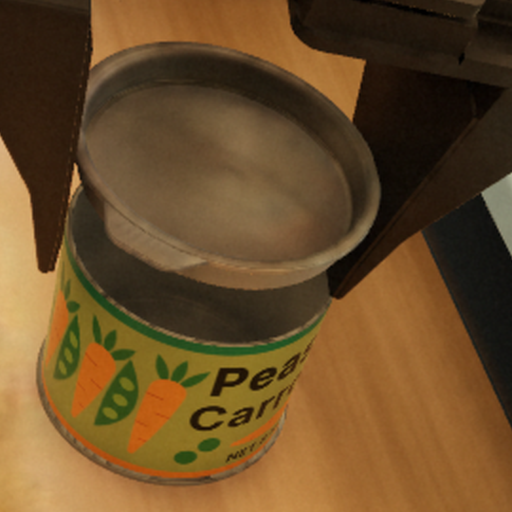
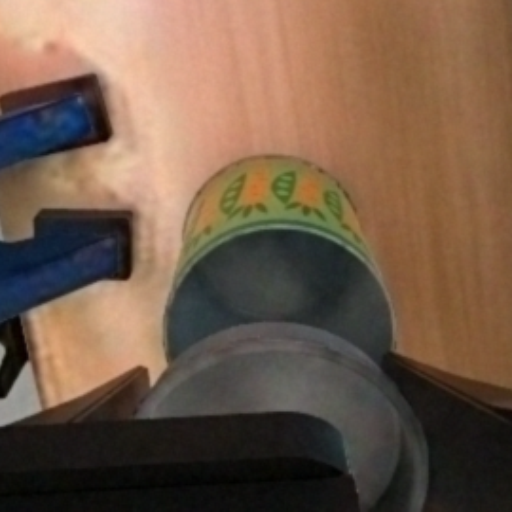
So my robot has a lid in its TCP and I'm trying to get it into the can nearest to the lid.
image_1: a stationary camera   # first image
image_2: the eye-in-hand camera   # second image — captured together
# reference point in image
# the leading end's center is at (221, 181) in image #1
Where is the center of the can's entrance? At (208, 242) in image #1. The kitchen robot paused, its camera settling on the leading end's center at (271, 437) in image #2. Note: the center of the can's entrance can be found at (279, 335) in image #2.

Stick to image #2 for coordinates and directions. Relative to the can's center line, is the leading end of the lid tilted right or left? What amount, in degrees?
1° left

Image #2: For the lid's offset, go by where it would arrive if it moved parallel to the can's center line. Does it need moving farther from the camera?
No.

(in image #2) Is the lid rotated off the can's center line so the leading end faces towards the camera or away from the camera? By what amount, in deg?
3° towards

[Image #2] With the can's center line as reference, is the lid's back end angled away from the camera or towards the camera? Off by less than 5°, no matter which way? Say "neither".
neither
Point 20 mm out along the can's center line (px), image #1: (227, 178)
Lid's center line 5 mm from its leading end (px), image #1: (227, 165)
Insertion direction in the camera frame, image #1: [-0.36, 0.60, 0.72]
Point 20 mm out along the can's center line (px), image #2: (283, 391)
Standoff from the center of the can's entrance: 25.0 mm
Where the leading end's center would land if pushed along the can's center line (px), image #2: (268, 359)
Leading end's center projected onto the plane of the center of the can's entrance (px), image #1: (197, 263)
